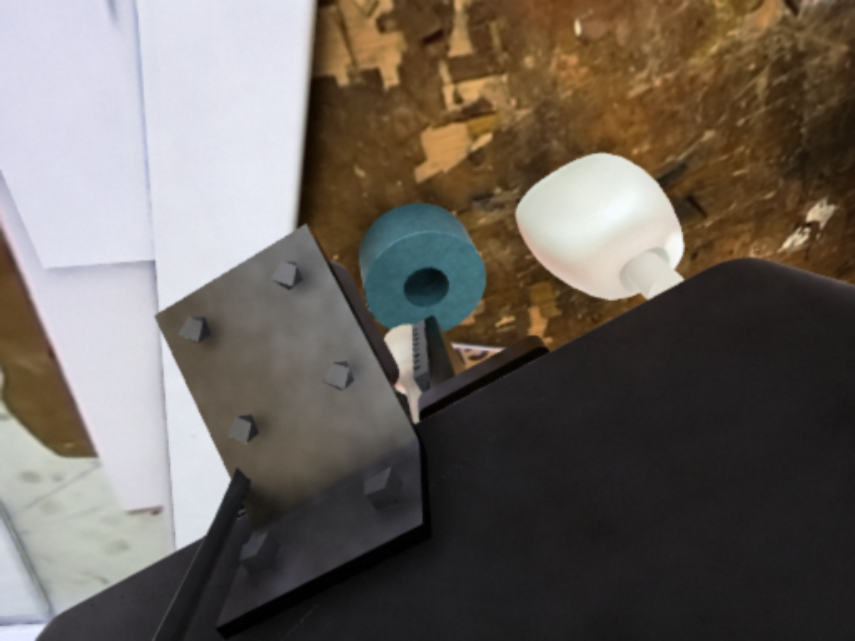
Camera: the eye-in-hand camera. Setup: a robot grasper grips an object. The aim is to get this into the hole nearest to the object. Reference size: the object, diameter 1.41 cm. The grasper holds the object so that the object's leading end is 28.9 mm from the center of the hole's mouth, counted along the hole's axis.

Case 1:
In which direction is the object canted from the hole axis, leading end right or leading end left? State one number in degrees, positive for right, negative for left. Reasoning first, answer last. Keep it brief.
Leading end at [405, 343]
20 mm back along its center line: [415, 384]
If it were straight, that would be at [415, 385]
The difference has a component of 0.5 px left
At about 3.53 px/mm, that's 0.5 / 3.53 = 0.1 mm
Its rear end leans asin(0.1 / 20) = 0° that way
Final answer: 0

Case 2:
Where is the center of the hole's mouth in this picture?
[426, 287]

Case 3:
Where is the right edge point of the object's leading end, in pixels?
[427, 336]

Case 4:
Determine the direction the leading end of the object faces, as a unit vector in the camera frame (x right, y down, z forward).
[-0.17, -0.56, 0.81]

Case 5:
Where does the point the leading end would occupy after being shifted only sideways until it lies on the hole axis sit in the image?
[442, 335]

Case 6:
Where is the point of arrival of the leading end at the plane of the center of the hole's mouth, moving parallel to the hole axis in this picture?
[393, 294]
